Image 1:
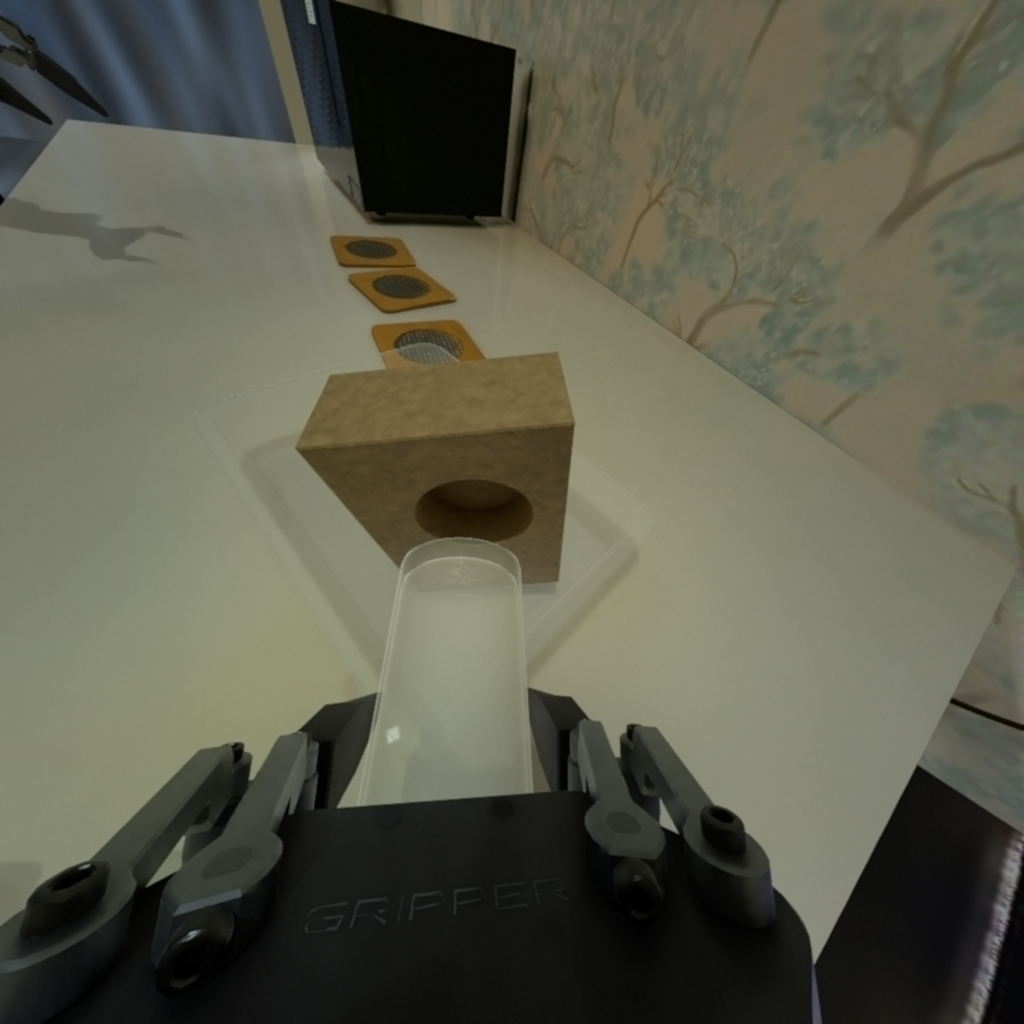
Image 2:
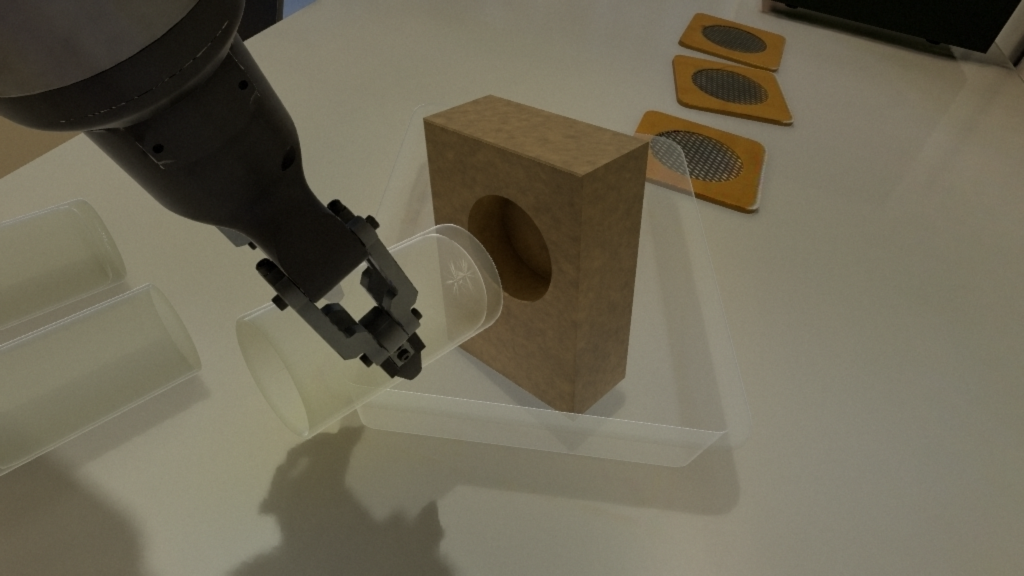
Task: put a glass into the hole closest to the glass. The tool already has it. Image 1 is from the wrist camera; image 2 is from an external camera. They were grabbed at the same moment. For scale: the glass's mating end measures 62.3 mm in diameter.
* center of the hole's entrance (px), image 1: [475, 517]
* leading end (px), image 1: [462, 564]
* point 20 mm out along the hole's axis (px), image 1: [474, 549]
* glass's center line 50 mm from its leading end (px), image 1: [456, 665]
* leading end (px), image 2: [467, 273]
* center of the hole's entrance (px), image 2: [507, 250]
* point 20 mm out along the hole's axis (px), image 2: [482, 264]
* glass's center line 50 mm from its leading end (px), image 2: [394, 313]
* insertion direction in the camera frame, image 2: [0.70, -0.43, 0.58]
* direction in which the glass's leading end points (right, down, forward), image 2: [0.70, -0.41, 0.58]
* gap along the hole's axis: 25 mm
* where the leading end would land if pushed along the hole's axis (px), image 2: [498, 256]
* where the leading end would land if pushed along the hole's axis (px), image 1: [464, 525]
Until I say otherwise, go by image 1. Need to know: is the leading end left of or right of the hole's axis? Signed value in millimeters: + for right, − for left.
-6
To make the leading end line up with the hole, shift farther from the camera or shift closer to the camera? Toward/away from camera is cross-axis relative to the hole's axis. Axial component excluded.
closer
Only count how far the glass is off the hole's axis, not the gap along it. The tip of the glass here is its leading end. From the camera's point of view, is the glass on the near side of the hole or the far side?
The far side.
